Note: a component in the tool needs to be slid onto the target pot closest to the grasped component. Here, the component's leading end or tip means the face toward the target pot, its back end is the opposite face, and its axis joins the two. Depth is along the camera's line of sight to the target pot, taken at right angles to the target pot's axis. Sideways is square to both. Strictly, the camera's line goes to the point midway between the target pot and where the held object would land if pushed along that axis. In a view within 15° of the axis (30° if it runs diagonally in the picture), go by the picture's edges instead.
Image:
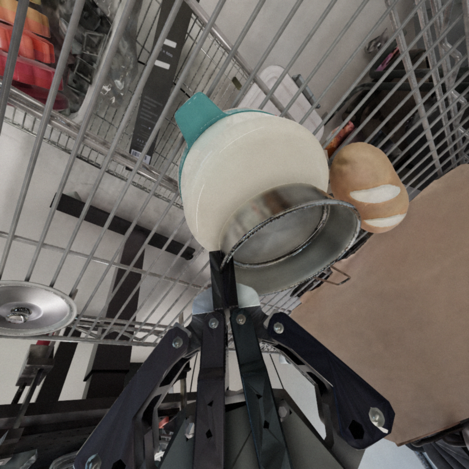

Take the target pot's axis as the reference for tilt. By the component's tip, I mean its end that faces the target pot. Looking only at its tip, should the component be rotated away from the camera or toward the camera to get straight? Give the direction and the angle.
Away from the camera, 10°

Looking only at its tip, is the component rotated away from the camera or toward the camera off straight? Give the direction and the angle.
Toward the camera, 10°

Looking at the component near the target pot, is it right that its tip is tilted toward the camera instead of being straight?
Yes

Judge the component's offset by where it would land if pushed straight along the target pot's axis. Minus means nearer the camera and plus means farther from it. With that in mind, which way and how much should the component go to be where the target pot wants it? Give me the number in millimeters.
-12.8 mm
